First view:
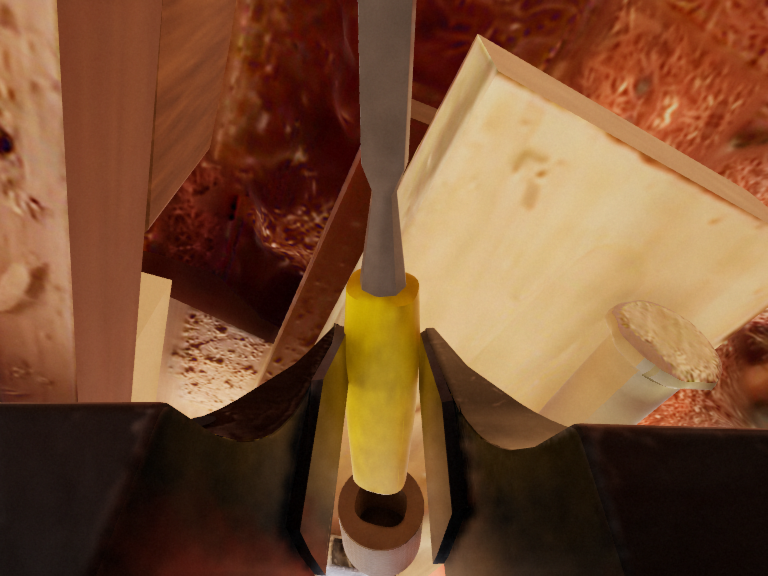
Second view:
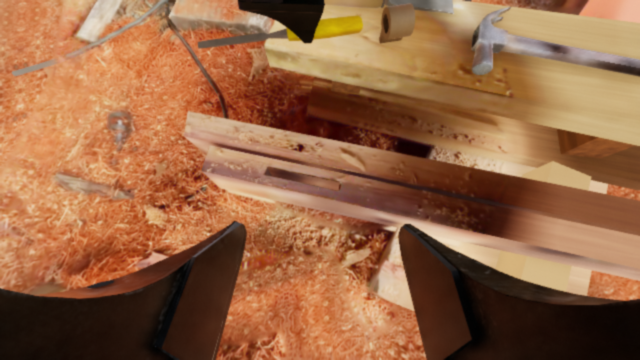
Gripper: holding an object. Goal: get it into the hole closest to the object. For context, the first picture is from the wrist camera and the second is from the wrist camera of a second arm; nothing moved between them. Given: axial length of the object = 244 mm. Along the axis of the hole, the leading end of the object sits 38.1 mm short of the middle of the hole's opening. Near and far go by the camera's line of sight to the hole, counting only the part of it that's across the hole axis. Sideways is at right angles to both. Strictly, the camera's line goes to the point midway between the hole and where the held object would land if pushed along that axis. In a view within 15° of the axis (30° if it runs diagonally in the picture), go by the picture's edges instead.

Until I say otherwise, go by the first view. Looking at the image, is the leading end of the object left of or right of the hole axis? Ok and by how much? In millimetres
0 mm
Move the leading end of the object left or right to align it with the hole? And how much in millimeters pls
0 mm
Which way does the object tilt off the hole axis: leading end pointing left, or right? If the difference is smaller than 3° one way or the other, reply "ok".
ok
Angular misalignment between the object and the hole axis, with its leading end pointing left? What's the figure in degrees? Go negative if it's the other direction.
1
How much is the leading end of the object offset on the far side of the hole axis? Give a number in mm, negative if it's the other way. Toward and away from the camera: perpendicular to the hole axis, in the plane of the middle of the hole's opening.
-6
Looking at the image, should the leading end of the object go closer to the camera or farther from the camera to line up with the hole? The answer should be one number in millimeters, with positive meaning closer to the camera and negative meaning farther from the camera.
-6
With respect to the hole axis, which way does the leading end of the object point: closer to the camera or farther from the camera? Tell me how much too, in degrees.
0°
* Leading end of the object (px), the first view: (379, 478)
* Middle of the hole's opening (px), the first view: (380, 503)
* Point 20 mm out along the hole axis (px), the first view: (380, 484)
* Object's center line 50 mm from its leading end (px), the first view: (380, 413)
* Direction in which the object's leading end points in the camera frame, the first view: [-0.01, 0.76, 0.65]
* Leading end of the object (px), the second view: (362, 23)
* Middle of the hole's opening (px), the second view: (385, 23)
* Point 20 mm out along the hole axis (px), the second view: (373, 25)
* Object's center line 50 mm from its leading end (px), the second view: (329, 28)
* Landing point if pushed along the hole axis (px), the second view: (386, 20)
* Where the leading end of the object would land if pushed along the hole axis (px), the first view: (380, 516)
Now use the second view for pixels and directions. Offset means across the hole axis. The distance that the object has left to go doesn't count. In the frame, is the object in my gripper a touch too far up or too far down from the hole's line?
up
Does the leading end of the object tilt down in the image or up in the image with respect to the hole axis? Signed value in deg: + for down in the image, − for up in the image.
1
